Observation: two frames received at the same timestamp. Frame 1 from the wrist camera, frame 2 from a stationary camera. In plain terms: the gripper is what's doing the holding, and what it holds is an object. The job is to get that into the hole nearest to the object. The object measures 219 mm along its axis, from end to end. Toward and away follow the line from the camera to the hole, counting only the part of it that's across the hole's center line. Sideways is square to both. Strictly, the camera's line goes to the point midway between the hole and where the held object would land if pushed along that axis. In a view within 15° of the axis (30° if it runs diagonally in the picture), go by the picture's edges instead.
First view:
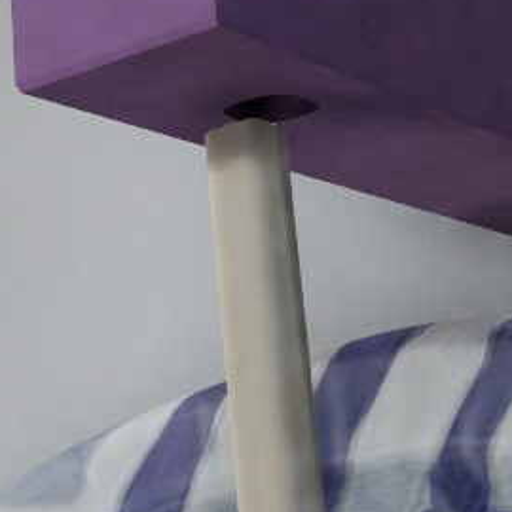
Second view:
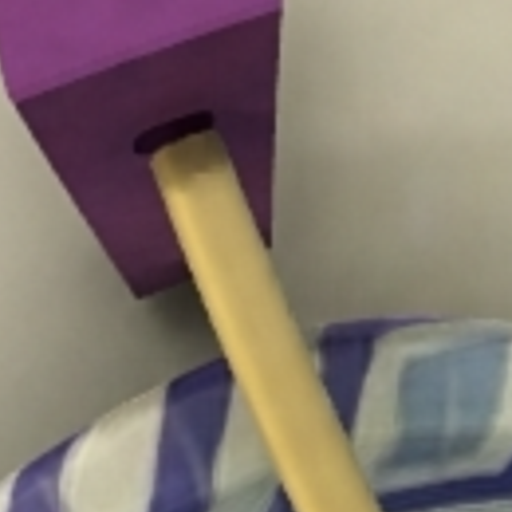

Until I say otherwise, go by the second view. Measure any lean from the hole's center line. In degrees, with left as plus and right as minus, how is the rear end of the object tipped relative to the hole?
-2°
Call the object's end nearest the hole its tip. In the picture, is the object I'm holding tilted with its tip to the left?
Yes
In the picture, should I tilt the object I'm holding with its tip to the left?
No
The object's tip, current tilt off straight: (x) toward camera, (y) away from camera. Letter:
y
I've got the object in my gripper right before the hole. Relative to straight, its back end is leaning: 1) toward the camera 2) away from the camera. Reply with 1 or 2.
1
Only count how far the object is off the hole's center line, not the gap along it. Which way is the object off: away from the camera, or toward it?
toward
